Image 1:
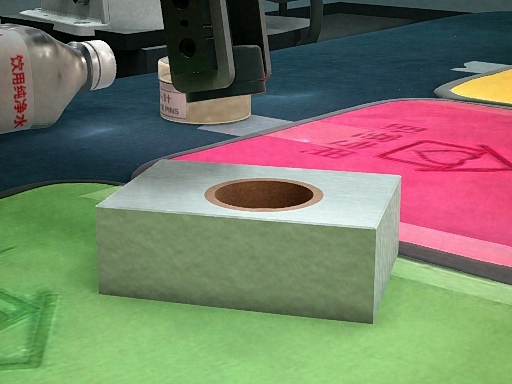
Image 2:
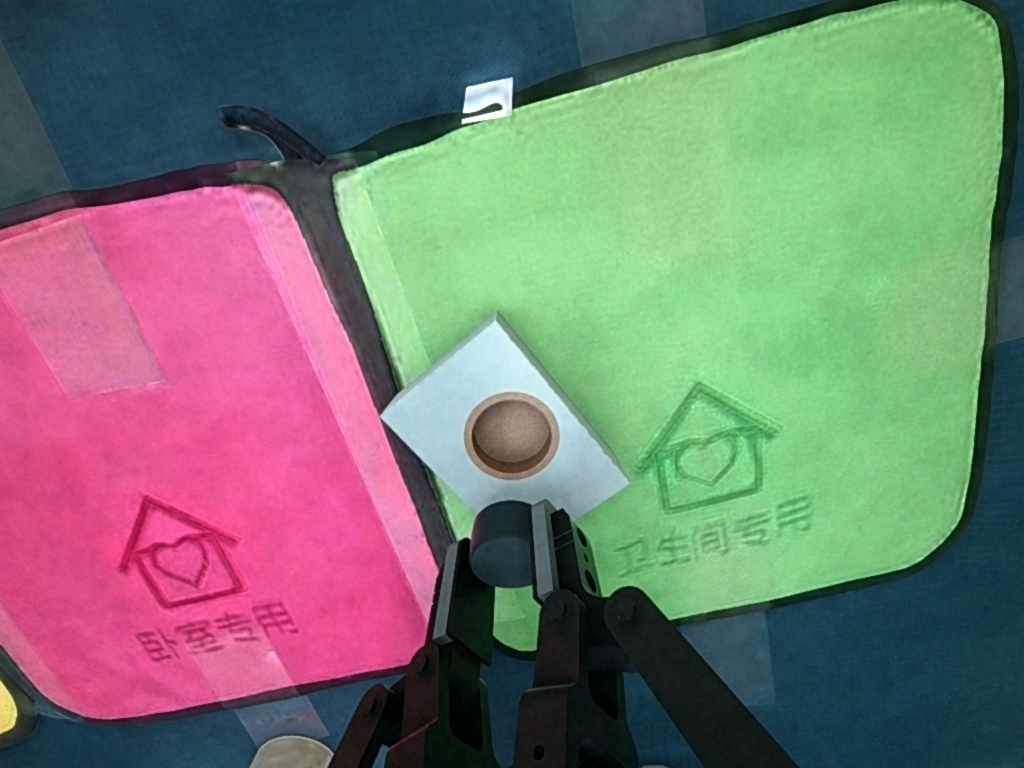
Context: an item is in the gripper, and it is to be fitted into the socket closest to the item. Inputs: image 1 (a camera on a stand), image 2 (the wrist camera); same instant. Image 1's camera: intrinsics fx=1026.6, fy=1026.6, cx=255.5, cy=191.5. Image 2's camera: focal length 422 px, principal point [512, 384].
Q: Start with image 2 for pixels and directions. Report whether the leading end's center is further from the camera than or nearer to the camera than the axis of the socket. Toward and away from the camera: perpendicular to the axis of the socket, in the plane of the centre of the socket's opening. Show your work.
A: Image 2: leading end at [511, 526], socket at [511, 437]
Image 1: leading end at [226, 98], socket at [263, 194]
Let g be the gap along the axis, d the offset away from image 2's camera, and s the offset to the right in image 2
s ≈ -0.7 mm
In image 2 it looks 33.9 mm out along the axis: 0.41 g + 0.91 d = 33.9
In image 1 it looks 34.5 mm out along the axis: 0.96 g + 0.23 d - 0.17 s = 34.5
Solving: g = 30.1 mm, d = 23.7 mm
Final answer: further

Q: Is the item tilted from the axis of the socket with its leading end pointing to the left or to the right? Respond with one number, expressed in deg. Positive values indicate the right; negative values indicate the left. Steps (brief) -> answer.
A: Leading end at [511, 526]
10 mm back along its center line: [510, 547]
If it were straight, that would be at [511, 542]
The difference has a component of 0.5 px to the left
At about 2.74 px/mm, that's 0.5 / 2.74 = 0.2 mm
Its back end leans asin(0.2 / 10) = 1° that way, so its leading end points to the right
Final answer: 1

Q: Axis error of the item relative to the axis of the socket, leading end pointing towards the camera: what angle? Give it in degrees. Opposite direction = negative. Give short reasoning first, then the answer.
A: If it were straight, the item would be seen about 35° from end-on
It's seen about 49° from end-on
Its back end leans 49 - 35 = 14° further from the camera, so its leading end points nearer to the camera
Final answer: 14
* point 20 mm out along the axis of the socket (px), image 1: [263, 138]
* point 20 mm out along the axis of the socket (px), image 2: [512, 458]
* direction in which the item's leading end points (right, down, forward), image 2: [0.01, -0.51, 0.86]
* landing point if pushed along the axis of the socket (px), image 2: [510, 485]
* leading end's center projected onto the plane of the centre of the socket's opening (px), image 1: [227, 179]

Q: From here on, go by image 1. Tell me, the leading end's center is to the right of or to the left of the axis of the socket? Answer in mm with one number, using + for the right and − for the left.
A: -13.3

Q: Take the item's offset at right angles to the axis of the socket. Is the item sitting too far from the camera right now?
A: Yes

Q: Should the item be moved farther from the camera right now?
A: No
